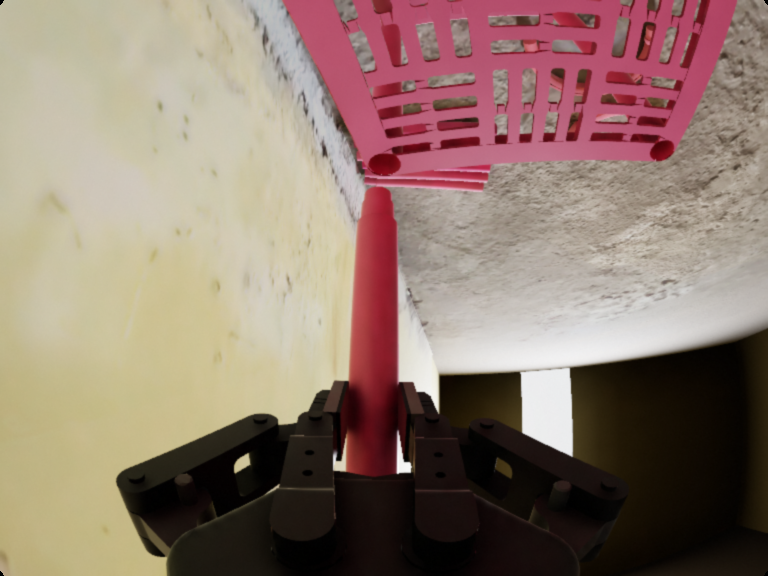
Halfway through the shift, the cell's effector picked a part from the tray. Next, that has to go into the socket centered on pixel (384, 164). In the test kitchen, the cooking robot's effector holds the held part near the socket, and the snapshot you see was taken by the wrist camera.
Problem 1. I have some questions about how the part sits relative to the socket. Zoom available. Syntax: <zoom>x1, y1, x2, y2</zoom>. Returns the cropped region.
<zoom>270, 130, 470, 330</zoom>
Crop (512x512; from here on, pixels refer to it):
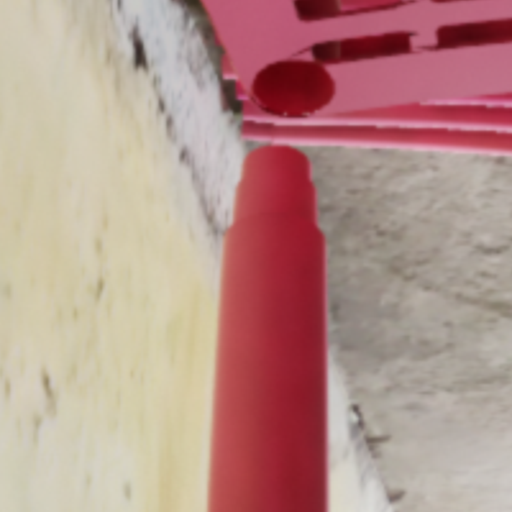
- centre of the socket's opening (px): (293, 87)
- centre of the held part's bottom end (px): (276, 168)
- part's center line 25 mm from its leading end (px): (274, 246)
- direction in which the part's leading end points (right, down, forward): [0.01, -0.90, 0.44]
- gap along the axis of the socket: 20 mm
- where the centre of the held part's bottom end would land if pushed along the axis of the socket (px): (279, 110)
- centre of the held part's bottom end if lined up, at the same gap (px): (291, 146)
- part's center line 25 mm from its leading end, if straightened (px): (272, 251)
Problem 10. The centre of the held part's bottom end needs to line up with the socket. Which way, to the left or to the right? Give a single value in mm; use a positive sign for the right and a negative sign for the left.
+4
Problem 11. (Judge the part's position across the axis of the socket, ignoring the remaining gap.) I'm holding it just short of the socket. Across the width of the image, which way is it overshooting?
To the left.
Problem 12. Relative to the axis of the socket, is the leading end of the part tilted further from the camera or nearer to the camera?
further
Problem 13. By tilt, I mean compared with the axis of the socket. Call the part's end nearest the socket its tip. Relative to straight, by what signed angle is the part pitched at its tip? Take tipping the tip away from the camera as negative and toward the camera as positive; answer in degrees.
-5.2°
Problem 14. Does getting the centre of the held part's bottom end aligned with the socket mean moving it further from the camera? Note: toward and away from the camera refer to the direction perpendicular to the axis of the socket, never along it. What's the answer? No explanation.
no
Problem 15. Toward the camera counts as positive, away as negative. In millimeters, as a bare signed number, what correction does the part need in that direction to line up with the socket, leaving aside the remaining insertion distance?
9
